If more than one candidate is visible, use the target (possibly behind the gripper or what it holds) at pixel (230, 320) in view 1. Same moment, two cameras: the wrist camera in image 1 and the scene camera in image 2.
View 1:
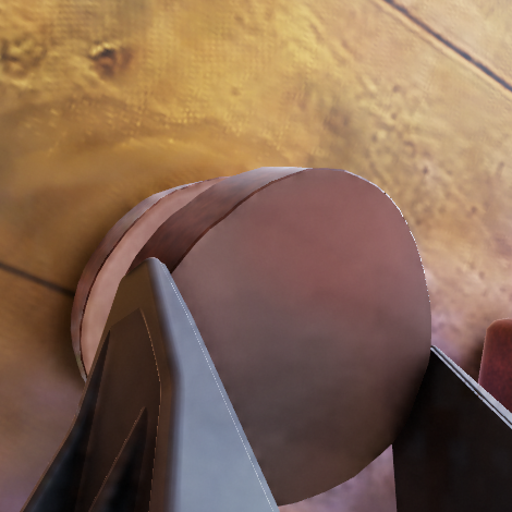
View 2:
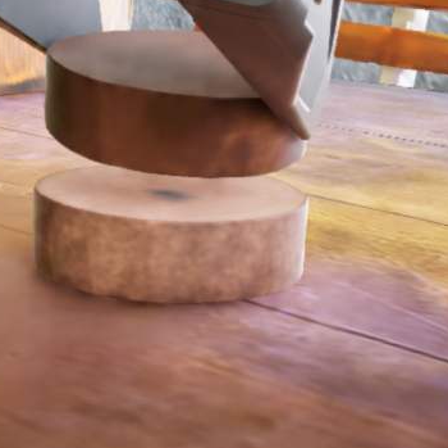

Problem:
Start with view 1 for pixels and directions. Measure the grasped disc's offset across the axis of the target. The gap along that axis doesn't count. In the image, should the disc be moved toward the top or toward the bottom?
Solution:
Bottom
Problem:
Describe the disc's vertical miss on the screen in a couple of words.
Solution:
Too far up
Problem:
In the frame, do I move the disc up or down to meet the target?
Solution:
down
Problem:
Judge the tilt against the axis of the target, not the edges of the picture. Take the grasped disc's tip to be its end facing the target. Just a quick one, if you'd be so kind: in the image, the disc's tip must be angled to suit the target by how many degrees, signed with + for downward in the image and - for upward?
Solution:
+6°
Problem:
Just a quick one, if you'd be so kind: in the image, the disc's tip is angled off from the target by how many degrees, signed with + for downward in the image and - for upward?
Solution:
-6°
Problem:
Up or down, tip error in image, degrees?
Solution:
Up 6°
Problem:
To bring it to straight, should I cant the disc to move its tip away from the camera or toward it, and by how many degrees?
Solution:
Tip away from the camera, 7°
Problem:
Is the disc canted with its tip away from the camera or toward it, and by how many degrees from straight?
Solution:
Tip toward the camera, 7°
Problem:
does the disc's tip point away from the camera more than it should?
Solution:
no
